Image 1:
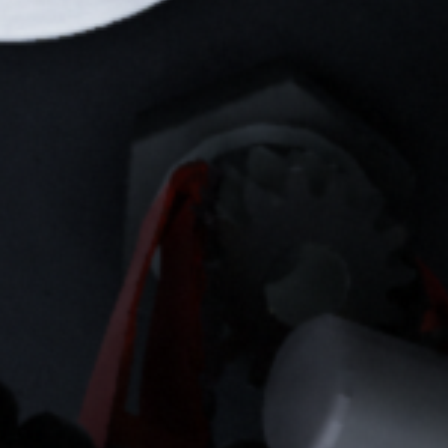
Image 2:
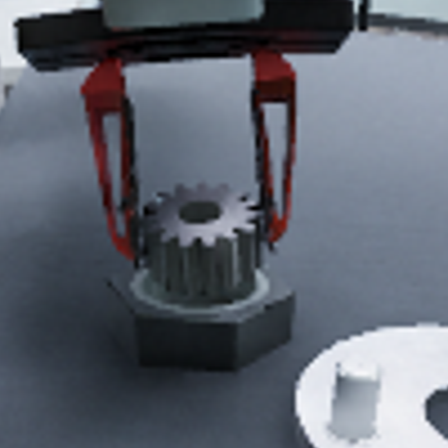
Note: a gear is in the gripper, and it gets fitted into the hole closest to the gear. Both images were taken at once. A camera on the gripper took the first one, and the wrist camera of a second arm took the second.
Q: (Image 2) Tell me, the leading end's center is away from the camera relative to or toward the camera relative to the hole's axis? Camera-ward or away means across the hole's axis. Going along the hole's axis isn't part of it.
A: toward
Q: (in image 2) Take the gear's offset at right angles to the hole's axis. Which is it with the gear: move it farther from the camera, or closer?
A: Move it farther from the camera, 1 mm.
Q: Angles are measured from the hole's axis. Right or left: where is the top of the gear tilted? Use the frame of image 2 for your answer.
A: left
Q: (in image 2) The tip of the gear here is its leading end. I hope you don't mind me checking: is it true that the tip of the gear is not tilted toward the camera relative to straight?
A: Yes
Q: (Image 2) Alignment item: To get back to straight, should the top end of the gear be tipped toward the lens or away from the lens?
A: The top end should be tipped 14° away from the lens.
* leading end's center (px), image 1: (266, 248)
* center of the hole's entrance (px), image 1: (265, 238)
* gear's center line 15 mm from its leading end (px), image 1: (289, 269)
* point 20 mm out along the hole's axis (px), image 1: (277, 283)
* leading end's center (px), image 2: (204, 264)
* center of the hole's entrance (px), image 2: (199, 283)
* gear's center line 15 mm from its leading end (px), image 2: (201, 234)
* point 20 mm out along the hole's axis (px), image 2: (199, 237)
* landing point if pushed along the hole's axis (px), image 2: (204, 285)
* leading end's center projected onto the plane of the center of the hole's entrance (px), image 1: (261, 230)
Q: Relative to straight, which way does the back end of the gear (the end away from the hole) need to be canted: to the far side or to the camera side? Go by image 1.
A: Far side
